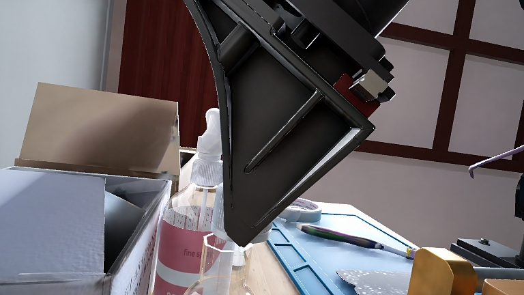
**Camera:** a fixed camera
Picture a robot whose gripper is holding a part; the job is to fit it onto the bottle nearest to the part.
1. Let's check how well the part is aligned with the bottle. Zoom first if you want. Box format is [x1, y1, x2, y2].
[160, 155, 300, 295]
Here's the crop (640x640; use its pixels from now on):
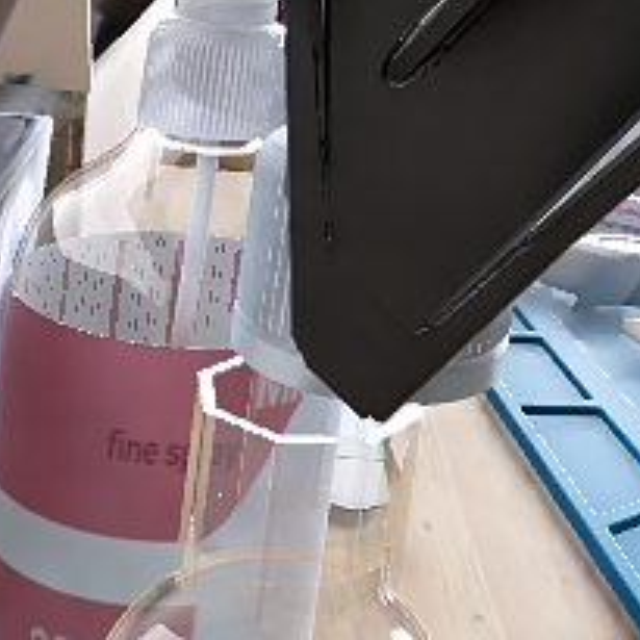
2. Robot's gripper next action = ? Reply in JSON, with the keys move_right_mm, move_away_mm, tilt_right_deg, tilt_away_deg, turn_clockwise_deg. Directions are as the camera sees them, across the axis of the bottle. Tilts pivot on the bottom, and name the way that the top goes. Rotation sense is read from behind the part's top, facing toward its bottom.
{"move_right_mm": -6.2, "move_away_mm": -0.5, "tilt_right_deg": 0, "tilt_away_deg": 0, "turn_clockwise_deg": 0}
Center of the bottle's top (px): (308, 393)
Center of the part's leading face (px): (368, 348)
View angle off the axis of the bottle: 67.3 degrees
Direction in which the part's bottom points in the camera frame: [-0.14, 0.99, 0.07]
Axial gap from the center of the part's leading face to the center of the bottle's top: 6 mm
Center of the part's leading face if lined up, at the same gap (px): (315, 343)
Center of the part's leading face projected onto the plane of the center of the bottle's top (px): (361, 397)
